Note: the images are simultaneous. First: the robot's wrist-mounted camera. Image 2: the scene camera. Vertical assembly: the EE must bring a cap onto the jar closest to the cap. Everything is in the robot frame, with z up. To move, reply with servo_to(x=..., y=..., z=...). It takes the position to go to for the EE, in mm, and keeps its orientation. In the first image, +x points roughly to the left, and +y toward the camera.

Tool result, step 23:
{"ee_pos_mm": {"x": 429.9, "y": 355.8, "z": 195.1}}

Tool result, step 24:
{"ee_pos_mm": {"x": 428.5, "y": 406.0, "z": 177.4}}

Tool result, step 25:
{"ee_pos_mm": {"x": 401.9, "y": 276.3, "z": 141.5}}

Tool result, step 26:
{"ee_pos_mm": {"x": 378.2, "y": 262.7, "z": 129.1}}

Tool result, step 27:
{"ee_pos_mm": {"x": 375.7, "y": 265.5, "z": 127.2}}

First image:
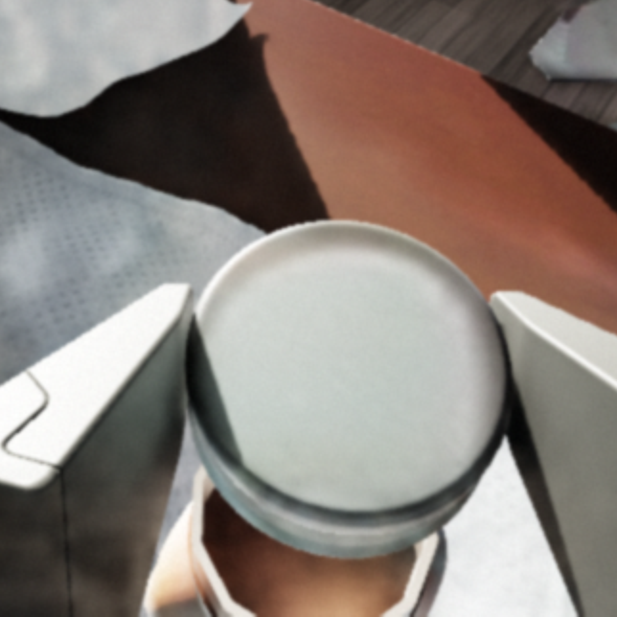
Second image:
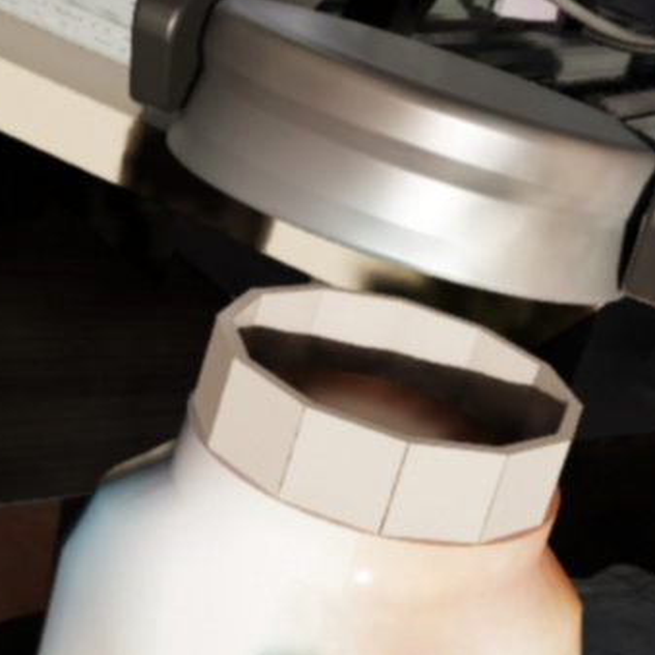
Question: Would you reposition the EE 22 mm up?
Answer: servo_to(x=375.7, y=265.5, z=149.2)
